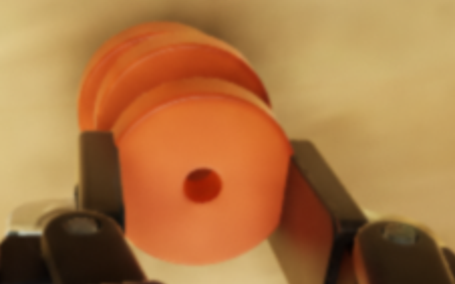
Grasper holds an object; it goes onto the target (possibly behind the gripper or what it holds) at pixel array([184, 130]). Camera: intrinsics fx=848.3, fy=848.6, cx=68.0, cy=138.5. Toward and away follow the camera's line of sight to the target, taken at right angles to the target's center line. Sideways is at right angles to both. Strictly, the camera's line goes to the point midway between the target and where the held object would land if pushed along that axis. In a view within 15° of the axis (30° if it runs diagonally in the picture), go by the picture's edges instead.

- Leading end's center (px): (193, 162)
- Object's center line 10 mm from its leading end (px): (200, 184)
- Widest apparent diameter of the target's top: 180 px
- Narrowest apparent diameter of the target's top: 163 px
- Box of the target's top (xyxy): [97, 43, 273, 209]
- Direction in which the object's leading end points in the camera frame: [0.00, -0.39, 0.92]
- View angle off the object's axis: 26°
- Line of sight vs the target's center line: 23°
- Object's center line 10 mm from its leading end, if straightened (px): (201, 183)
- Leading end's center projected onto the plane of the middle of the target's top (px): (189, 149)
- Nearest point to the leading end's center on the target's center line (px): (189, 142)
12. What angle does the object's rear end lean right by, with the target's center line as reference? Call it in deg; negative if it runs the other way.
-1
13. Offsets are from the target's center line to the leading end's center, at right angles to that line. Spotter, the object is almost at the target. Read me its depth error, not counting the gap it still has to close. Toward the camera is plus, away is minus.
-4.5 mm
